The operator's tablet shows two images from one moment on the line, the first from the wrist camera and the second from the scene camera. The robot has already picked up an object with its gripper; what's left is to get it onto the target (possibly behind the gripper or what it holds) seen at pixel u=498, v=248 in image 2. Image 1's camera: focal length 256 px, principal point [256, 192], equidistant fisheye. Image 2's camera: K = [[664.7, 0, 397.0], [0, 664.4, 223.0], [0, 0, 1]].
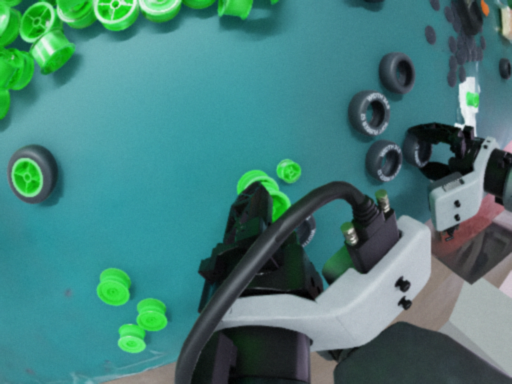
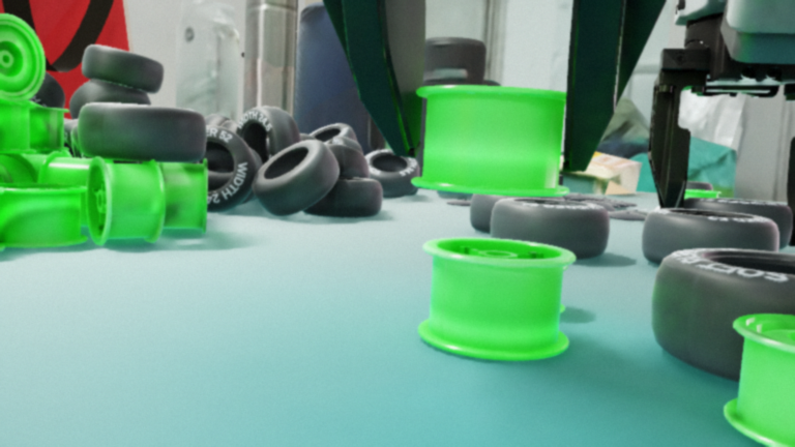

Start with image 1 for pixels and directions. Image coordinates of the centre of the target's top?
[261, 194]

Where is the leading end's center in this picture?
[261, 201]

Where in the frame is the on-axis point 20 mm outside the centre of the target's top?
[270, 203]

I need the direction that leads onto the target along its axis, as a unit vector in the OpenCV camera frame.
[-0.32, -0.35, 0.88]

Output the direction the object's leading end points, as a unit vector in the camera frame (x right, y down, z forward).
[-0.32, -0.36, 0.88]

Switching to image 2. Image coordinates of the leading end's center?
[488, 188]

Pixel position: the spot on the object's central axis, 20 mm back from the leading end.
[495, 95]

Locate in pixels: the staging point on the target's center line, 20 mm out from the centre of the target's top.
[504, 158]

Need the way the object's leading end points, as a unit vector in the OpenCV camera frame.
[-0.05, 0.99, 0.13]

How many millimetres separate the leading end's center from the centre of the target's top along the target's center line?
13 mm

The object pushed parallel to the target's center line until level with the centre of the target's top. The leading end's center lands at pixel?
[484, 249]

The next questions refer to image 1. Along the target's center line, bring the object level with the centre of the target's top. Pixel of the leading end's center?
[256, 195]

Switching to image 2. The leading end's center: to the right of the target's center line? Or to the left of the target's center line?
left

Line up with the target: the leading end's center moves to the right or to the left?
right

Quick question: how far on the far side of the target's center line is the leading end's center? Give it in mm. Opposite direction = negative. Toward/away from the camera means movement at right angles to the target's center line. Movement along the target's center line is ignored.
-4

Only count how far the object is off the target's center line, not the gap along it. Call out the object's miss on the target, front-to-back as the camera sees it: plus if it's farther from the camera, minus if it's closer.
-4 mm

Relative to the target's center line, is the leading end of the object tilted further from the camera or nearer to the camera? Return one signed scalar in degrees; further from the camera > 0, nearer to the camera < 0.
1
